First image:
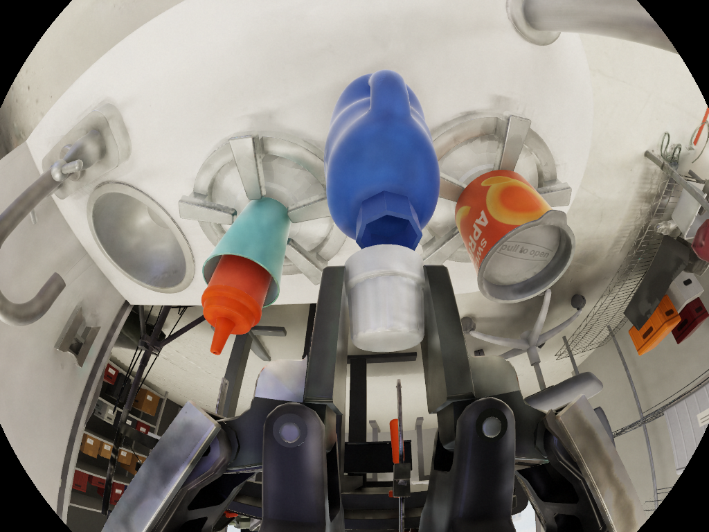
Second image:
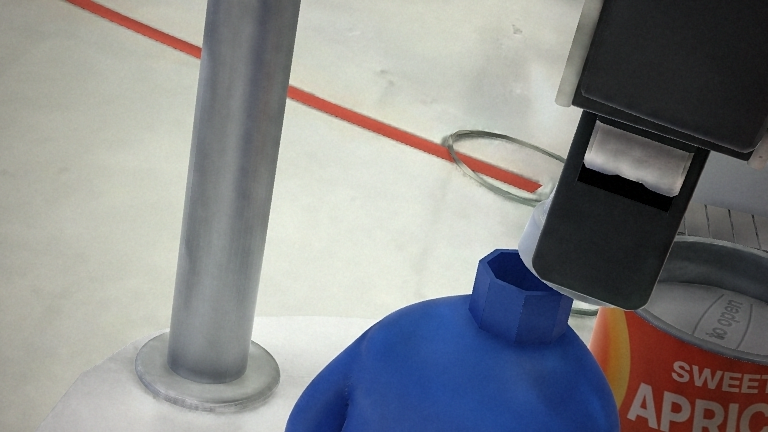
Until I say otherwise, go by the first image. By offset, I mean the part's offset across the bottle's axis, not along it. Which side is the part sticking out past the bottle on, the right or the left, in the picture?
left

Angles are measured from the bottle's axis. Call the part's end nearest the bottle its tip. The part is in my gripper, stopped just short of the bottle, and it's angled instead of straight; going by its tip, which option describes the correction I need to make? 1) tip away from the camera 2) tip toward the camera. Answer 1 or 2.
1

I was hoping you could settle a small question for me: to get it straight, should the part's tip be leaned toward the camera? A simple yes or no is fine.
No

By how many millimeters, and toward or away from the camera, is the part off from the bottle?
8.6 mm away from the camera.

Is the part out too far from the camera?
Yes

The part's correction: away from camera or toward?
Toward the camera.
